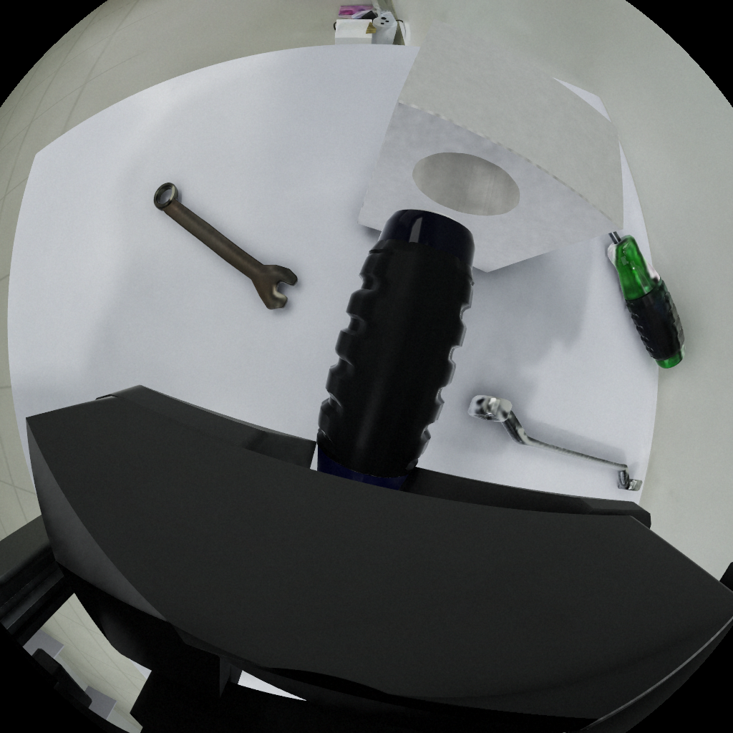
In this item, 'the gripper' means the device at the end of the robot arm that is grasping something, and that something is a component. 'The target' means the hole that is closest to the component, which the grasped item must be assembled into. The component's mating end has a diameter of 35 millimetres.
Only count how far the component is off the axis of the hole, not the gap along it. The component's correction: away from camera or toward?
Away from the camera.

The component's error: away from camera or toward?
Toward the camera.

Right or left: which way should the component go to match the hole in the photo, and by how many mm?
Right, 7.1 mm

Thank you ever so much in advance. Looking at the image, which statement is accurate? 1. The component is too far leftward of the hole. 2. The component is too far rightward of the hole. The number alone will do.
1

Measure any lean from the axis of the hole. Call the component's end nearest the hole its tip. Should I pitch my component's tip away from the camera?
Yes.
